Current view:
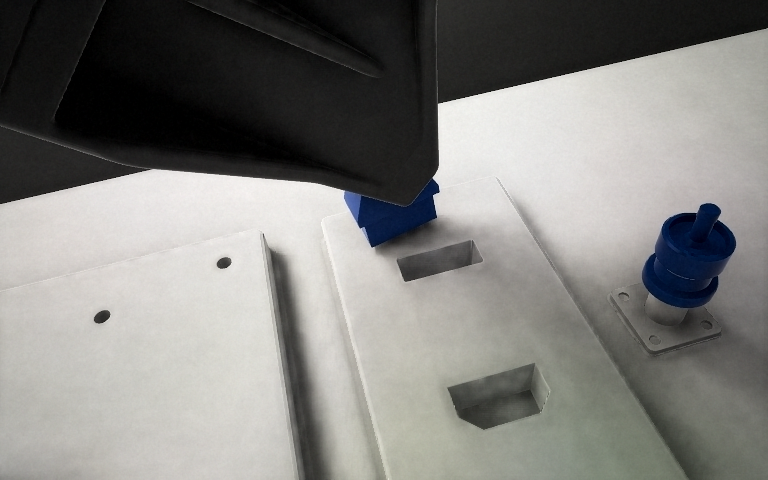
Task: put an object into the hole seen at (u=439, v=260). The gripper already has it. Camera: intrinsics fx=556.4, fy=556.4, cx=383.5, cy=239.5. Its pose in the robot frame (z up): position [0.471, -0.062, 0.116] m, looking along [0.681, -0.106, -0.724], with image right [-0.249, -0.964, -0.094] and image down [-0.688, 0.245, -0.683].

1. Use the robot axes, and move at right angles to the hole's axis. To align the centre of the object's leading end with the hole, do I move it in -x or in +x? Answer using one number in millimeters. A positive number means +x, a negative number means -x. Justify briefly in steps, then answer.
Move right ≈ 9.2 mm, along [-0.24, -0.97, 0.00]
Move away from the camera ≈ -10.5 mm, along [0.97, -0.24, 0.00]
x: 9.2 × -0.24 + -10.5 × 0.97 = -12.4 mm
Final answer: -12.4
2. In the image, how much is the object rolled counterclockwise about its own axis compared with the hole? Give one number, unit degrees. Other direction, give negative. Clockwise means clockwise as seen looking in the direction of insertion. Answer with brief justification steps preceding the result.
Across its lower end, its midline runs from x=366, y=239 to x=431, y=209
Matched to the hole, that would run from x=365, y=235 to x=433, y=212
So it's rolled about 8° counterclockwise
Final answer: 8
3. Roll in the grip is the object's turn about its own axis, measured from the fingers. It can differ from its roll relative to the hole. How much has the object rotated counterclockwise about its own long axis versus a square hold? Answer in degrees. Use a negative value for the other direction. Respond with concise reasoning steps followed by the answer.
Across its lower end, its midline runs from x=366, y=239 to x=431, y=209
Square in the fingers, that would run from x=366, y=239 to x=431, y=209
So it's rolled about 0°
Final answer: 0
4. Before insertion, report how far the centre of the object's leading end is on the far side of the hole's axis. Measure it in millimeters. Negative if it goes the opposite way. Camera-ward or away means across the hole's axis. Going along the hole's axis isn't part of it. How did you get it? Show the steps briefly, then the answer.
Lower end at x=399, y=224, hole at x=439, y=260
Gap along the axis ≈ 2.5 mm
Pushed straight in, it lands at x=400, y=231
Its miss has a component of 31.4 px away from the camera
Scale that way ≈ 2.98 px/mm
Offset = 31.4 / 2.98 = 10.5 mm
Final answer: 10.5
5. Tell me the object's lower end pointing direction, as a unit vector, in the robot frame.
[0.03, -0.12, -0.99]
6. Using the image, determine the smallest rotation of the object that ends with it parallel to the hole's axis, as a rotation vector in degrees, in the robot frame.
[7, 2, 0]
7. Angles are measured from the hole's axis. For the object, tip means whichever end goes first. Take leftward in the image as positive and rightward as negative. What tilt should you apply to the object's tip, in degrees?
6°
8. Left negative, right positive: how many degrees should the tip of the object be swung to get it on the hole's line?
-6°
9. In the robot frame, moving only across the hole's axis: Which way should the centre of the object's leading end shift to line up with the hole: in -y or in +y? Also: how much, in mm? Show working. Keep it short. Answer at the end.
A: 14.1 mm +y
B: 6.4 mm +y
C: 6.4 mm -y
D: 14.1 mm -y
Move right ≈ 9.2 mm, along [-0.24, -0.97, 0.00]
Move away from the camera ≈ -10.5 mm, along [0.97, -0.24, 0.00]
y: 9.2 × -0.97 + -10.5 × -0.24 = -6.4 mm
Final answer: C
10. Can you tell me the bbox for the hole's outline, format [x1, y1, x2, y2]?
[396, 239, 484, 282]
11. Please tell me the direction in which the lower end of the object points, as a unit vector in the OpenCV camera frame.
[0.20, 0.63, 0.75]
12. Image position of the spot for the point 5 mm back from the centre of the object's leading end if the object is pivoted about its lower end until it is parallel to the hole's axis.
x=398, y=209
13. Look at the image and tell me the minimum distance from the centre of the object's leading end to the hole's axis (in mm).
14.0 mm
